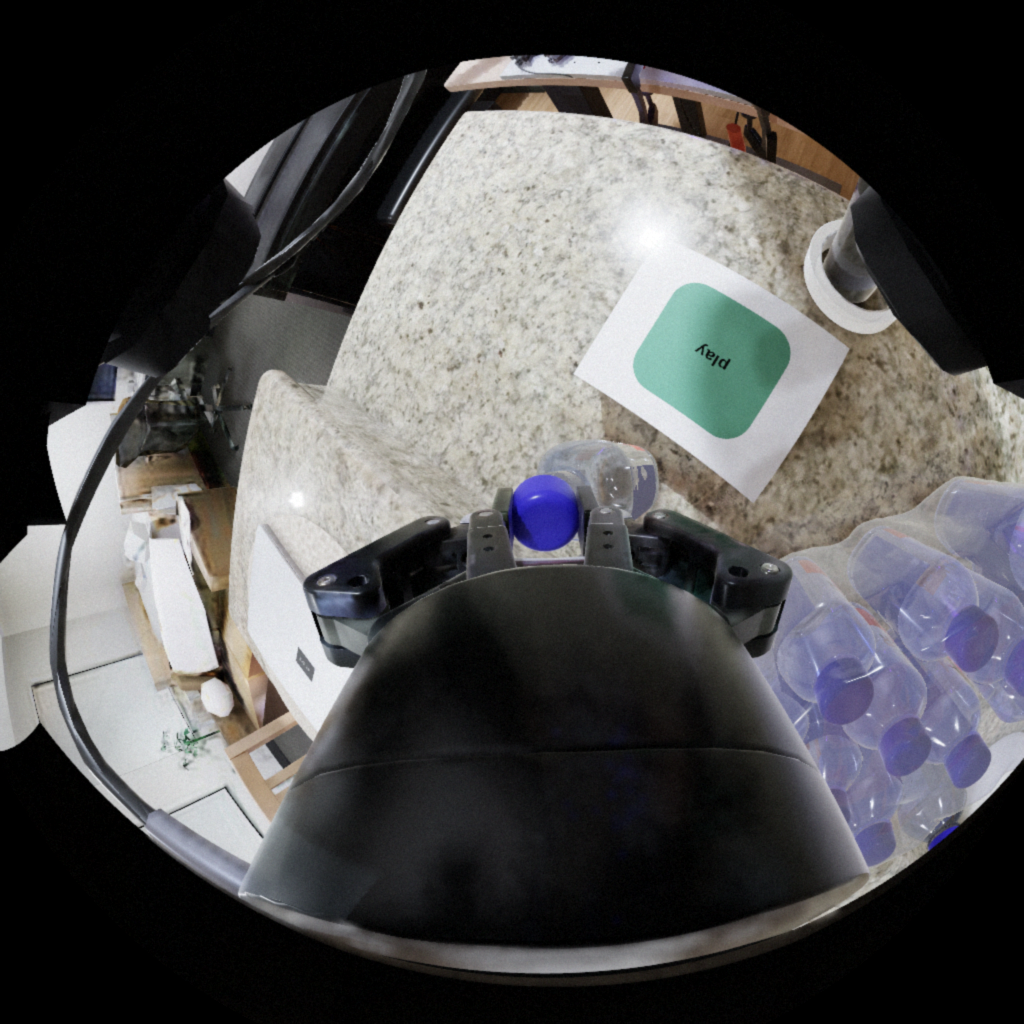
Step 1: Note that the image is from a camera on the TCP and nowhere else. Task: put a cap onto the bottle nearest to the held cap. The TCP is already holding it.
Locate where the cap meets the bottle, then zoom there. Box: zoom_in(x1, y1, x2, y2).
zoom_in(480, 450, 580, 550)
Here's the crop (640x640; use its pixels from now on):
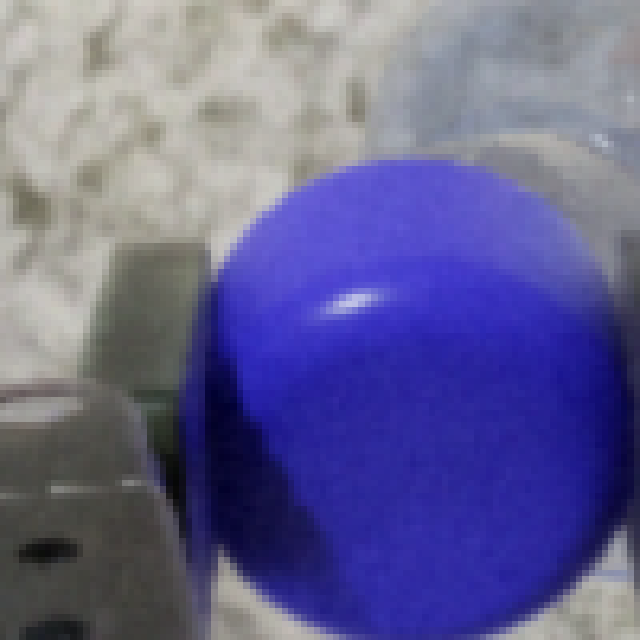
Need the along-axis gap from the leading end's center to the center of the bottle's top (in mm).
11.4
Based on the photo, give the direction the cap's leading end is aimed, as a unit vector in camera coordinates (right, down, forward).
[0.05, -0.49, 0.87]
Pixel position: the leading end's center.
[410, 347]
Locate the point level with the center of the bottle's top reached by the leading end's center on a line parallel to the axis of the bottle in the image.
[470, 332]
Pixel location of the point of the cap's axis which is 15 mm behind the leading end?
[415, 452]
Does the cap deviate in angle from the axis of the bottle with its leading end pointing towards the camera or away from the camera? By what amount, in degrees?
19.2° away
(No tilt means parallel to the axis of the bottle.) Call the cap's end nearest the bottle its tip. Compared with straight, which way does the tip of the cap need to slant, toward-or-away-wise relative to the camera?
Toward the camera
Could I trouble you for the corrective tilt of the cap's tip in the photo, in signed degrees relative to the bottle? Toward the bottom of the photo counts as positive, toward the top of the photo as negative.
+27.6°
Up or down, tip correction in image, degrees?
Down 27.6°
